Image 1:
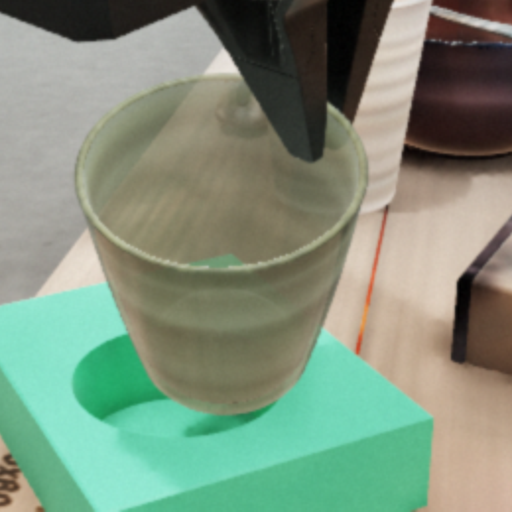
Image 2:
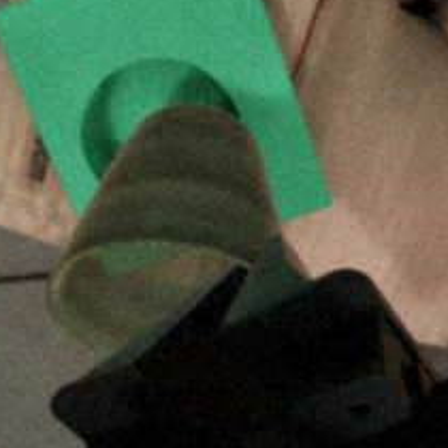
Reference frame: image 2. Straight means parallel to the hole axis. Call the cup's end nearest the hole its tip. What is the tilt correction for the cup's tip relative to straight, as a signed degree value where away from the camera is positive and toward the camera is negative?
+22°
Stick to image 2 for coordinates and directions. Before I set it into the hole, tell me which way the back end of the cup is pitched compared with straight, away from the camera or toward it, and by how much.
Away from the camera by 22°
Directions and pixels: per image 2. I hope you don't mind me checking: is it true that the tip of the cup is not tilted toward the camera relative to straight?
No
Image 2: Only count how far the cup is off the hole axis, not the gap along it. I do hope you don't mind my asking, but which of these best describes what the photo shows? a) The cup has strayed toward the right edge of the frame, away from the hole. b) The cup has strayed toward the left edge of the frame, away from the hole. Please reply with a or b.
a
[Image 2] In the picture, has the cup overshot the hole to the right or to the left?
It has overshot to the right.
